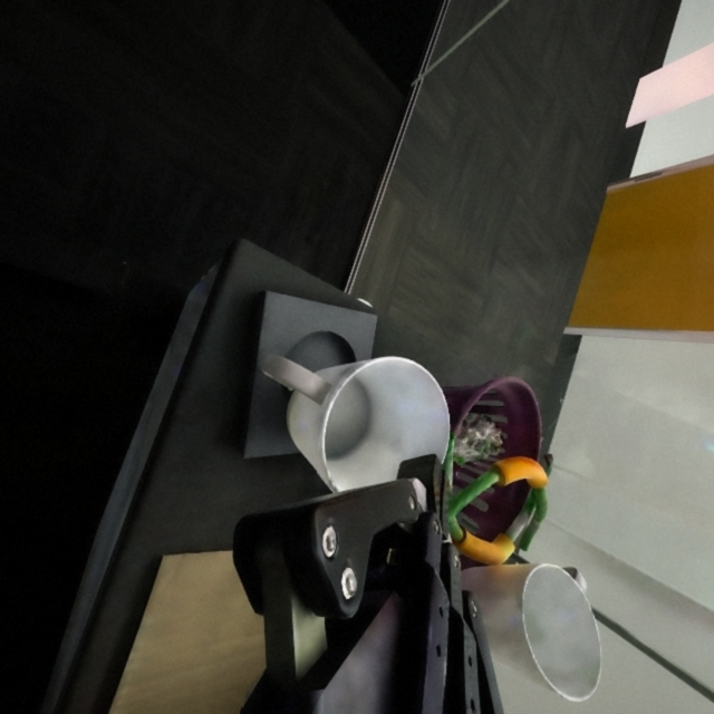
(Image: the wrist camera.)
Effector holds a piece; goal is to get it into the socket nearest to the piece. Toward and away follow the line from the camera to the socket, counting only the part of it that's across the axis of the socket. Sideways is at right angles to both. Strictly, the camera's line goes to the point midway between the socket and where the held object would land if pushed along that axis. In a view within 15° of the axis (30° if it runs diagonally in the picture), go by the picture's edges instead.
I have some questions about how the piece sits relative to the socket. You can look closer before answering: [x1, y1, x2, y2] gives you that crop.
[180, 230, 450, 500]
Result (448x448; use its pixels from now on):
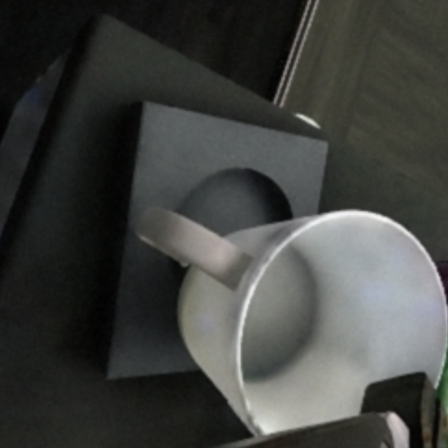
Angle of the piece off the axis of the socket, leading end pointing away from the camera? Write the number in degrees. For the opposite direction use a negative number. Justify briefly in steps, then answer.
If it were straight, the piece would be seen about 34° from end-on
It's seen about 23° from end-on
Its tail end leans 34 - 23 = 11° closer to the camera, so its leading end points farther from the camera
=> 11
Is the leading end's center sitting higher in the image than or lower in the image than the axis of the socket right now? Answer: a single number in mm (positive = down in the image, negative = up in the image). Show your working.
Leading end at [248, 303], socket at [235, 237]
Gap along the axis ≈ 22.5 mm
Pushed straight in, it lands at [226, 289]
Its miss has a component of 49.9 px down in the image
Scale that way ≈ 2.11 px/mm
Offset = 49.9 / 2.11 = 23.6 mm
=> 23.6
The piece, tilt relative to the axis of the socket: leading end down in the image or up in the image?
Down
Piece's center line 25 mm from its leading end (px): [272, 311]
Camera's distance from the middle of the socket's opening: 23.1 cm
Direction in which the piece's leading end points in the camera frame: [-0.46, 0.05, 0.89]
